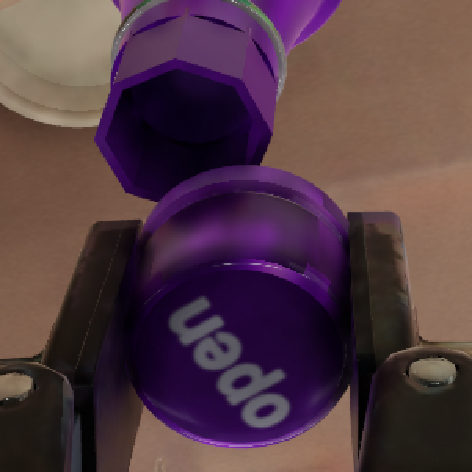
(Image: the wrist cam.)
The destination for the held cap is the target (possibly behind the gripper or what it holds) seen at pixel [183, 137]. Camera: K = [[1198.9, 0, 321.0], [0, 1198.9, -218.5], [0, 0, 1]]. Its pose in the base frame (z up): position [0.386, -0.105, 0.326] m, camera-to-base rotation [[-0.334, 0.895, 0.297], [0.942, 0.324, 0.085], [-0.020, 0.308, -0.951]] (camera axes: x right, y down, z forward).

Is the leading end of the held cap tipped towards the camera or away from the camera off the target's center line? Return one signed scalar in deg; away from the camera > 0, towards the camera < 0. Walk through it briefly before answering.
If it were straight, the held cap would be seen about 40° from end-on
It's seen about 37° from end-on
Its tail end leans 40 - 37 = 3° towards the camera, so its leading end points away from the camera
=> 3
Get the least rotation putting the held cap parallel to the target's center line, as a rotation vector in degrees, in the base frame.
[1, 3, 0]
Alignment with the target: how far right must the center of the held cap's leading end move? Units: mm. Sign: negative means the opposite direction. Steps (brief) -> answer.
Leading end at (247, 262), target at (183, 137)
Gap along the axis ≈ 8.2 mm
Pushed straight on, it lands at (252, 221)
Its miss has a component of 81.3 px right
Scale that way ≈ 7.34 px/mm
Offset = 81.3 / 7.34 = 11.1 mm
=> -11.1
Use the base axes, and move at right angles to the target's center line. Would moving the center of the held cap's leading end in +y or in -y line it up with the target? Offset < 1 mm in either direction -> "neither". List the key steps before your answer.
Move right ≈ -11.1 mm, along [-0.18, 0.98, 0.00]
Move away from the camera ≈ -11.7 mm, along [0.98, 0.18, 0.00]
y: -11.1 × 0.98 + -11.7 × 0.18 = -13.0 mm
=> -y
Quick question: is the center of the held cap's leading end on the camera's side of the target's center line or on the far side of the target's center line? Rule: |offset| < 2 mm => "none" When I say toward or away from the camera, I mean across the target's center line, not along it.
Far side
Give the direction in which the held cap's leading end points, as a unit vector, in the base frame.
[0.05, -0.01, -1.00]
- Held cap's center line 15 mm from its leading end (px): (240, 344)
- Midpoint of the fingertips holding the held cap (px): (249, 291)
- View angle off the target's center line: 35 degrees
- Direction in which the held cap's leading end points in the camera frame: [-0.01, -0.26, 0.96]
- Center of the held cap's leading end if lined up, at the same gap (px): (175, 175)
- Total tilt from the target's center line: 3 degrees
